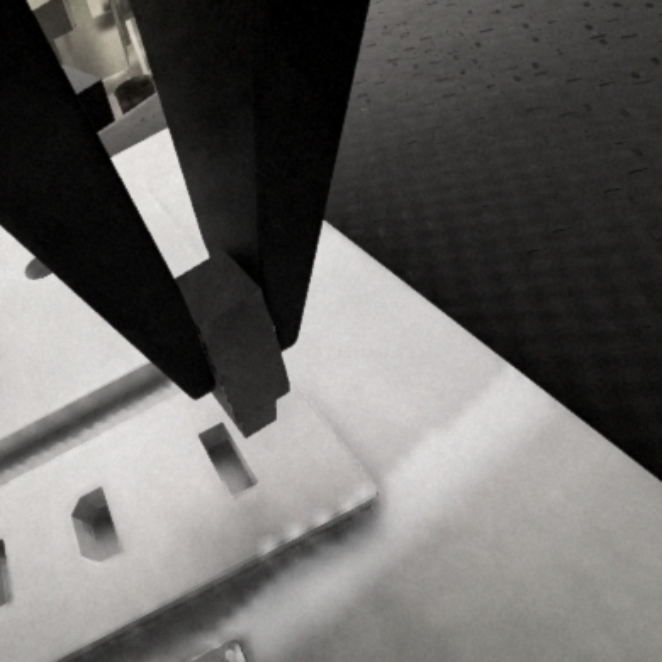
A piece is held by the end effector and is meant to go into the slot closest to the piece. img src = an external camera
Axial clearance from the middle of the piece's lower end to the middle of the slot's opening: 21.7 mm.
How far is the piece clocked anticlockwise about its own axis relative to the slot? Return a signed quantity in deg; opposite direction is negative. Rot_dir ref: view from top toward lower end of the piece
5
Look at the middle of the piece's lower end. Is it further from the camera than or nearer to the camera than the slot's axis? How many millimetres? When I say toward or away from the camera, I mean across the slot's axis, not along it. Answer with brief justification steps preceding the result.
Lower end at [234, 395], slot at [226, 457]
Gap along the axis ≈ 21.7 mm
Pushed straight in, it lands at [245, 443]
Its miss has a component of 8.1 px further from the camera
Scale that way ≈ 3.6 px/mm
Offset = 8.1 / 3.6 = 2.2 mm
So: 2.2 mm further
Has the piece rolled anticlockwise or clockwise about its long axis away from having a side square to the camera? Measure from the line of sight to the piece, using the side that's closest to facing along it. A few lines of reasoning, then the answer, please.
Across its lower end, its midline runs from [219, 404] to [249, 386]
Square to the camera, that would run from [217, 399] to [251, 391]
So it's rolled about 22° anticlockwise
So: Anticlockwise
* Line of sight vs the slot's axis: 25°
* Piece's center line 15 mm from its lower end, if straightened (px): [222, 341]
